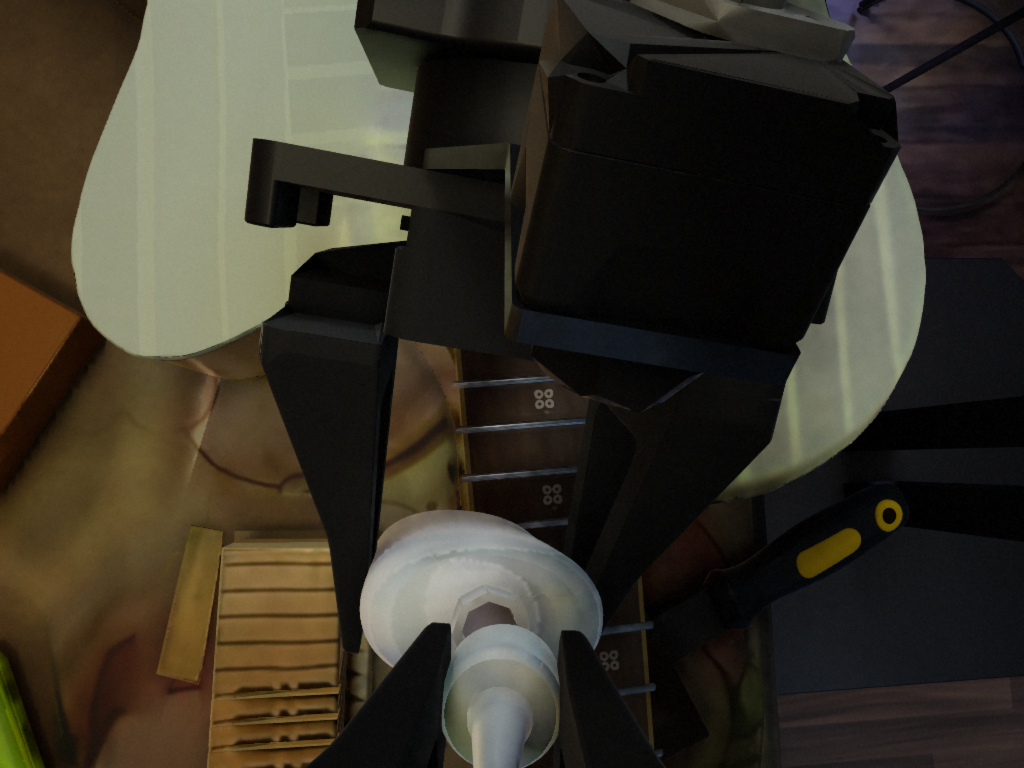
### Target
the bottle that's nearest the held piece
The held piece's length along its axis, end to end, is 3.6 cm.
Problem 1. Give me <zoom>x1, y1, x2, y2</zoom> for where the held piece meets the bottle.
<zoom>350, 468, 650, 768</zoom>
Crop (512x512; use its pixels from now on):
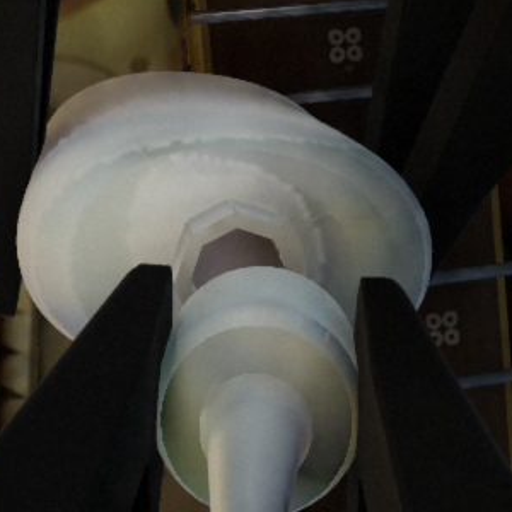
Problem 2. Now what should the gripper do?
Swing the held piece's back end 9 degrees to the right and 5 degrees toward the top of the picture, pivoting on its leading end. Move the held piece 4.1 mm toward the top of the picture. Then push it straight on.
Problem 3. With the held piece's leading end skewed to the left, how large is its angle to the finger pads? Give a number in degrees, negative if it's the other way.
0
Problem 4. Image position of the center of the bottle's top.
[240, 278]
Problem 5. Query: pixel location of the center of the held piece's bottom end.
[261, 364]
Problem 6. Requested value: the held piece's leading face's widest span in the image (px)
197 px
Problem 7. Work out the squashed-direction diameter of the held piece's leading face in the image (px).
193 px
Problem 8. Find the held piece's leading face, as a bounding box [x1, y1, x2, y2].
[164, 266, 358, 462]
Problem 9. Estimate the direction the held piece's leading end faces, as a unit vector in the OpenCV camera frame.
[0.02, 0.01, 1.00]
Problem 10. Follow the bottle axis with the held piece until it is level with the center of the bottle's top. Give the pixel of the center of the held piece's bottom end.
[244, 322]
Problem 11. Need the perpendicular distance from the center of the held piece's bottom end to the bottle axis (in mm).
4.1 mm
